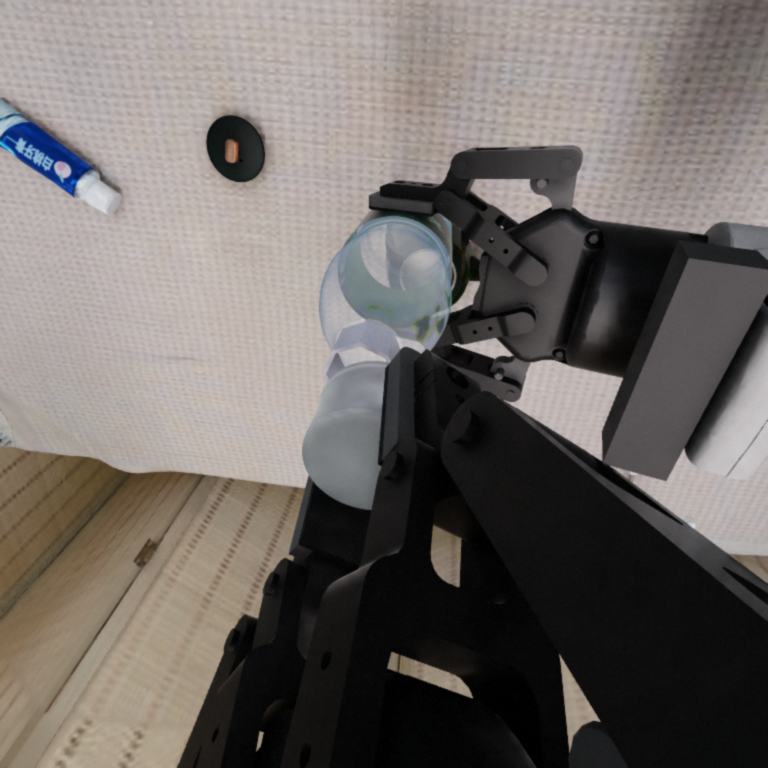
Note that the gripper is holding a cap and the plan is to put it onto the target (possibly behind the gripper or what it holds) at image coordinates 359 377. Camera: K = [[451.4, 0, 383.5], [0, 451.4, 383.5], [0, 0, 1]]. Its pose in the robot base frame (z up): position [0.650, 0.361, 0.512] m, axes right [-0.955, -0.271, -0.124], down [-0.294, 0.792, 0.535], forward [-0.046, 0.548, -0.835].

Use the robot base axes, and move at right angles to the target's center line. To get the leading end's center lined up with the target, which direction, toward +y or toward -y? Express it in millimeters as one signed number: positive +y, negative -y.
+11.2

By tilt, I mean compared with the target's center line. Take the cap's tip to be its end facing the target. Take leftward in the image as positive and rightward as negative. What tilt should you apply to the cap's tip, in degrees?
2°

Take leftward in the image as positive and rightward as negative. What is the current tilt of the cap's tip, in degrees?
-2°

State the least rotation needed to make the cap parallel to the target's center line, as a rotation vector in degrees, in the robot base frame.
[0, -2, 0]

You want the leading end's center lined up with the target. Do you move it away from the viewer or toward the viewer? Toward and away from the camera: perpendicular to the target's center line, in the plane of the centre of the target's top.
away

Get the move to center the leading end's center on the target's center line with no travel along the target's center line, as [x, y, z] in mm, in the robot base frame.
[8.5, 11.2, 0.0]

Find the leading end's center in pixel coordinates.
(379, 413)

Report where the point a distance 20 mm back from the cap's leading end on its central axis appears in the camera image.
(365, 461)

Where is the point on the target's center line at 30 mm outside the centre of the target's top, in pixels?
(342, 430)

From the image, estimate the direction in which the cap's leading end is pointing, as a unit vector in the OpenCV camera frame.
[0.16, -0.53, 0.83]

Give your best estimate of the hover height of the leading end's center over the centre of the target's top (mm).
31.5 mm

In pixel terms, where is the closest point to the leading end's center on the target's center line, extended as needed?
(341, 433)
